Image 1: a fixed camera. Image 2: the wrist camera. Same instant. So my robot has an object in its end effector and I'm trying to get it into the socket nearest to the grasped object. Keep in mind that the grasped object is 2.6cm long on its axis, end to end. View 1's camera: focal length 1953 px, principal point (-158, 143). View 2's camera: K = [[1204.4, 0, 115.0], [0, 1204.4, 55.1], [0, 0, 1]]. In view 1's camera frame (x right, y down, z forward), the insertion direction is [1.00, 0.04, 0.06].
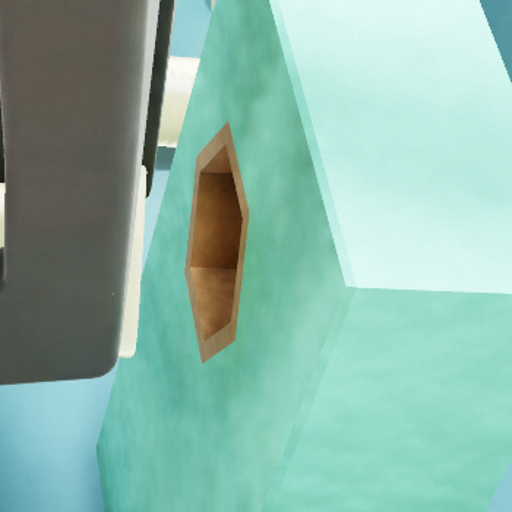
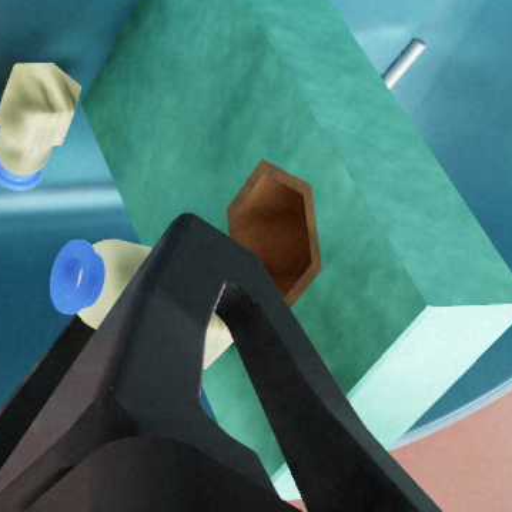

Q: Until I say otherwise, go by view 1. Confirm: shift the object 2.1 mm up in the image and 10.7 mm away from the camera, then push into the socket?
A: Not yet. Tilt the object's tail end 12° toward the camera, pivoting on its leading end. Then make that move, and push it straight in.
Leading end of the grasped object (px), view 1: (140, 262)
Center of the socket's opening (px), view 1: (215, 244)
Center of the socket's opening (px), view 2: (271, 237)
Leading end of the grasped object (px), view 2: (210, 307)
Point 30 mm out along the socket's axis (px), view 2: (106, 237)
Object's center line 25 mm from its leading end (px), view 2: (74, 276)
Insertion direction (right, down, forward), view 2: [0.86, 0.08, 0.51]
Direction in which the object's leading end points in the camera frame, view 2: [0.81, 0.28, 0.51]
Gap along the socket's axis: 9.7 mm
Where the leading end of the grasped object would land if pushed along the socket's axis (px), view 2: (261, 305)
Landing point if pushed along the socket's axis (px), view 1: (243, 266)
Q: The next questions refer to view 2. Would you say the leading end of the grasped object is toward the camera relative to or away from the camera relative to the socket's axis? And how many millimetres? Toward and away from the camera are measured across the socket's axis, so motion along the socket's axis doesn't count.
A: Away, 3.3 mm
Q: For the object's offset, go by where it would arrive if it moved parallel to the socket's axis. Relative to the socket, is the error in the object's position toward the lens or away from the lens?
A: Away from the lens
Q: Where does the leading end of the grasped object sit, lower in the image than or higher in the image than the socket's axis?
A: Lower
